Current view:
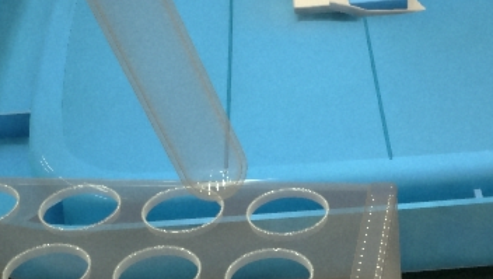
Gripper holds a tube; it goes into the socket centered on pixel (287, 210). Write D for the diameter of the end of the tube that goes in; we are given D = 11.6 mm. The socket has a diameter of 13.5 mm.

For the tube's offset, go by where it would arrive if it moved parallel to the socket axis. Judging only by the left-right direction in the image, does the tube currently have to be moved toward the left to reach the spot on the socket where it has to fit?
No
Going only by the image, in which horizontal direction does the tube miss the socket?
Leftward
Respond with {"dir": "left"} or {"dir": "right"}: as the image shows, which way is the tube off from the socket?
{"dir": "left"}
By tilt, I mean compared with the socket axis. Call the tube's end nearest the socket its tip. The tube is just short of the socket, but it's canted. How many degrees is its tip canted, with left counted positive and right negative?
-16°
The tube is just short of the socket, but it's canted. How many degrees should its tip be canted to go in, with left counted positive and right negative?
+16°
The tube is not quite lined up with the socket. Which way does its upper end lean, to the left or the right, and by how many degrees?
To the left, 16°
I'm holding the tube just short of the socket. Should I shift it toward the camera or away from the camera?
I should shift it away from the camera.
